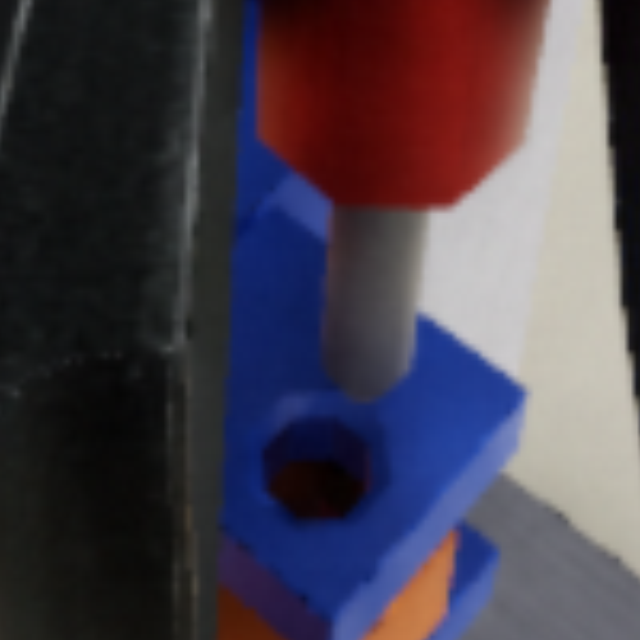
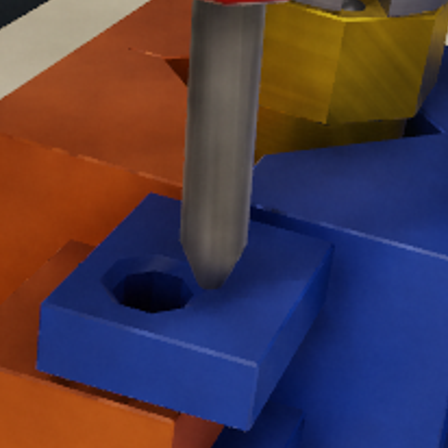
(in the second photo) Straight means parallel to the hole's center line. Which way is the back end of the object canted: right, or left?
It's canted left.
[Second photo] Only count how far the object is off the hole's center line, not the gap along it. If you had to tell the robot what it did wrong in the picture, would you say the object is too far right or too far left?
I'd say it's too far right.
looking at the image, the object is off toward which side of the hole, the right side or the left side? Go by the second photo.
the right side
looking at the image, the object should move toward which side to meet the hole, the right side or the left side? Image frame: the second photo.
the left side
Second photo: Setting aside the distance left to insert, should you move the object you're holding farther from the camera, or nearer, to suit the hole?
Farther
